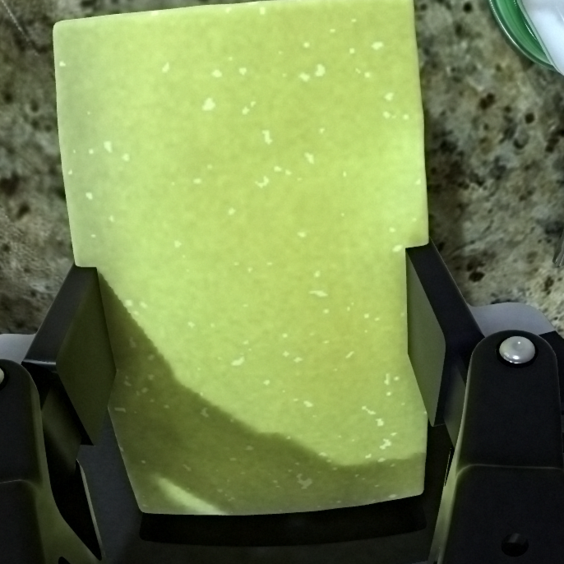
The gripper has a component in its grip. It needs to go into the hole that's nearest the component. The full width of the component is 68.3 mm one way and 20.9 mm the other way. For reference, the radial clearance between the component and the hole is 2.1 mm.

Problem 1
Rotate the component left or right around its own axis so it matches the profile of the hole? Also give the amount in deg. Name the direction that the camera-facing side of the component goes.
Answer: Left, 1°

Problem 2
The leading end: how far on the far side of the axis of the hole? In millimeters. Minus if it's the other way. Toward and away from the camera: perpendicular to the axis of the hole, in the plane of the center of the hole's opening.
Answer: 0

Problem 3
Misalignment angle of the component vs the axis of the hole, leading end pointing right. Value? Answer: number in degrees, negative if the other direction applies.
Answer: +1

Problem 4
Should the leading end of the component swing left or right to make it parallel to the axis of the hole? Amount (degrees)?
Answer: Left, 1°

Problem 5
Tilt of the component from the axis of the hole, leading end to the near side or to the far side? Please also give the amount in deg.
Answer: Near side, 12°

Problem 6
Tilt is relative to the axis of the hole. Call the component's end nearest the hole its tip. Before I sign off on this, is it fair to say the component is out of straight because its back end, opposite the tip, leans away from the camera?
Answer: Yes

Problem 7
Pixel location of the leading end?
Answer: (280, 489)

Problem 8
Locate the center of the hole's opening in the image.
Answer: (281, 507)

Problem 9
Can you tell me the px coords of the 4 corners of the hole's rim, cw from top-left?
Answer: (152, 469), (408, 459), (429, 529), (137, 540)

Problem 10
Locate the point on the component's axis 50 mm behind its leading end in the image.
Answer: (258, 323)

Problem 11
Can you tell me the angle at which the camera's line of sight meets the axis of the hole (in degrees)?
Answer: 31°

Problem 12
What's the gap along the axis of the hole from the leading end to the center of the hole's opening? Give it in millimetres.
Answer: 9 mm

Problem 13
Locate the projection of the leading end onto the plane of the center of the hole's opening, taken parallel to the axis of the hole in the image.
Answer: (282, 506)

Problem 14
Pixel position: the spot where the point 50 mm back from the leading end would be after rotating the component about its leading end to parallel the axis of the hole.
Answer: (264, 349)
